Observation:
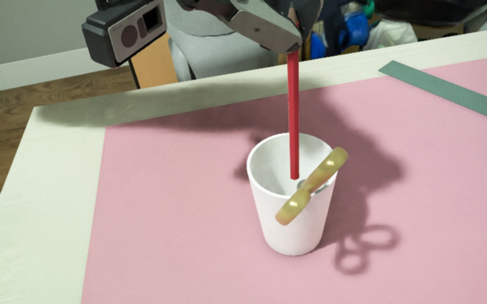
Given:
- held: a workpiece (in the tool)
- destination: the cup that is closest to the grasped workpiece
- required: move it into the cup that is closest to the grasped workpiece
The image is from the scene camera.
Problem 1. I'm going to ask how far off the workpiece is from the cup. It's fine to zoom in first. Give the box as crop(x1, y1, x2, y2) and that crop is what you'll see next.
crop(230, 110, 380, 260)
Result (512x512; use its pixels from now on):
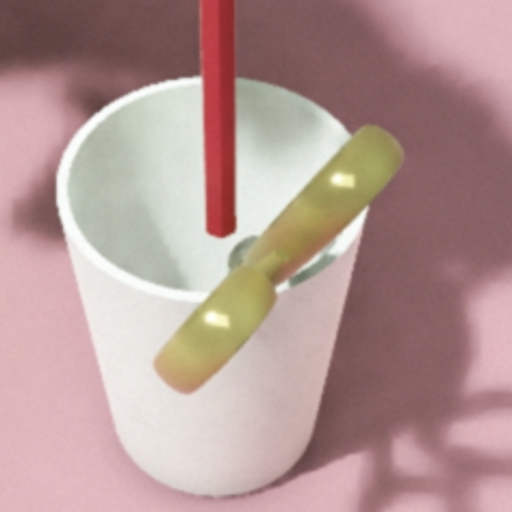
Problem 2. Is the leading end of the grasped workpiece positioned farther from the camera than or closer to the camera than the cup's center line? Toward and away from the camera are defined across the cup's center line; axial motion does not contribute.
Closer
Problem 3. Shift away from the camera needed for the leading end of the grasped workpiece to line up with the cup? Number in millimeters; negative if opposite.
16
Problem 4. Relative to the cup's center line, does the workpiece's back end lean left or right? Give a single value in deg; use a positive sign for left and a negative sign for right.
0
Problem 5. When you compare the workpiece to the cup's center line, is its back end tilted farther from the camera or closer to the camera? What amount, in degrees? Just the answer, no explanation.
Farther, 1 deg
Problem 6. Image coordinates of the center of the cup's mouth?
(210, 181)
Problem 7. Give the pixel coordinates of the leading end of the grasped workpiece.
(220, 226)
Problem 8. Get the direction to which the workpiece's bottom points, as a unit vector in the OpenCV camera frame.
[0.10, 0.73, 0.68]
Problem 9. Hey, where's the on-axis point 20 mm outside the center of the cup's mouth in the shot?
(209, 127)
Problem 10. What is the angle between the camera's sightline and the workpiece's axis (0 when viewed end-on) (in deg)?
43 deg
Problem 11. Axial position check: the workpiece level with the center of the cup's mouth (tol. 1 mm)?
Yes
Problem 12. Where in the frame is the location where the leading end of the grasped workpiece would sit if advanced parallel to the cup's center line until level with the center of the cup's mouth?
(220, 227)
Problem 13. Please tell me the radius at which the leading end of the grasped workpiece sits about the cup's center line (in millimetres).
17 mm
